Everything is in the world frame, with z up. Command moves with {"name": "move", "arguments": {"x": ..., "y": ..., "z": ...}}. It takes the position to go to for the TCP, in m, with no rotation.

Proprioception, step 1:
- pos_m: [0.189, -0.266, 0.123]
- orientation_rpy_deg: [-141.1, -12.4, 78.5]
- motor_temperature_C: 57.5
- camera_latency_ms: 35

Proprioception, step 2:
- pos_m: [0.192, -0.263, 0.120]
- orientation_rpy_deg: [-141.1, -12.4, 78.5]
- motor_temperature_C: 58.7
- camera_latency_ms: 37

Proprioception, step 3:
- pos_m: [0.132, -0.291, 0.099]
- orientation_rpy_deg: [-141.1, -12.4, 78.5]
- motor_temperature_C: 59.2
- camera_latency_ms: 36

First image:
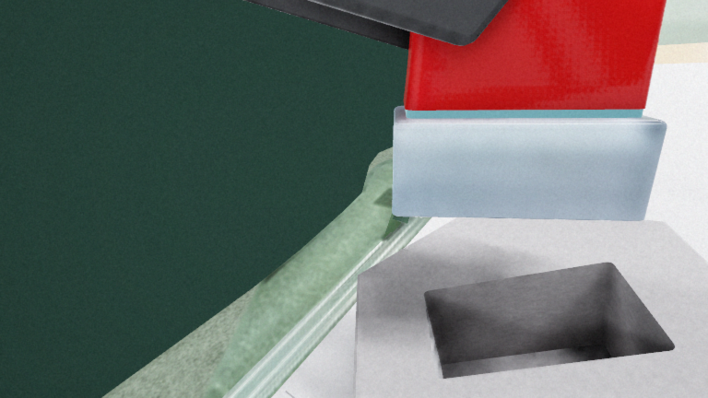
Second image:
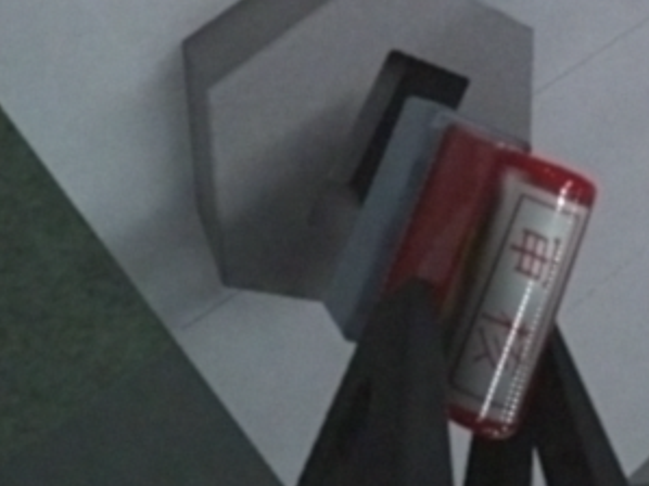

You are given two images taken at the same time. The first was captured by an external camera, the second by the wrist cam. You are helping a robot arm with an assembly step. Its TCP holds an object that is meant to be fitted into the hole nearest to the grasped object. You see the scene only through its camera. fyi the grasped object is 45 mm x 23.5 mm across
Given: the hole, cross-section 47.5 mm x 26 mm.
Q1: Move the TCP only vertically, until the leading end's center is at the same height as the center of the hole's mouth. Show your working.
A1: Now at [0.132, -0.291, 0.099]
Move by [0.000, 0.000, -0.030]
x: 0.132 + 0.000 = 0.132
y: -0.291 + 0.000 = -0.291
z: 0.099 - 0.030 = 0.069
Answer: {"name": "move", "arguments": {"x": 0.132, "y": -0.291, "z": 0.069}}
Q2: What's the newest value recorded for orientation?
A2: [-141.1, -12.4, 78.5]
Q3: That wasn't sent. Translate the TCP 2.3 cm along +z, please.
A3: {"name": "move", "arguments": {"x": 0.132, "y": -0.291, "z": 0.122}}
